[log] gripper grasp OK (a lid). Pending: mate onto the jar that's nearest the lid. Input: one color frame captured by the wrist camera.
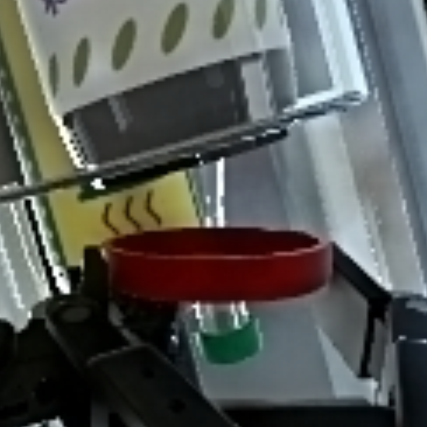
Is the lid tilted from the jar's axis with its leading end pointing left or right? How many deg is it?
right, 13 deg
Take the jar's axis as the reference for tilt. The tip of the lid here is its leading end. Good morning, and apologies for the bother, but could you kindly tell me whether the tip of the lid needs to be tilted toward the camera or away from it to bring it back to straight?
Toward
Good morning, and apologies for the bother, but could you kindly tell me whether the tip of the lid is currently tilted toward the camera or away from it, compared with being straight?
Away
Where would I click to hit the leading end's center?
[211, 239]
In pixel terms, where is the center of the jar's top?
[190, 161]
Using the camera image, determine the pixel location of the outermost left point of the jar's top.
[94, 186]
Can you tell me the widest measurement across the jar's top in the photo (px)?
202 px
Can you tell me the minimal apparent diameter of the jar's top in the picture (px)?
13 px
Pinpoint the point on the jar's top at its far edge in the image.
[189, 155]
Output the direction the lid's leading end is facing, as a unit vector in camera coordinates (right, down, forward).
[-0.03, -1.00, -0.02]
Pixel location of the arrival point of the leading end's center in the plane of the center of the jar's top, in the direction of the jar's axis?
[190, 161]
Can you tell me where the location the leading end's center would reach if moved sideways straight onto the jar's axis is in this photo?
[211, 239]
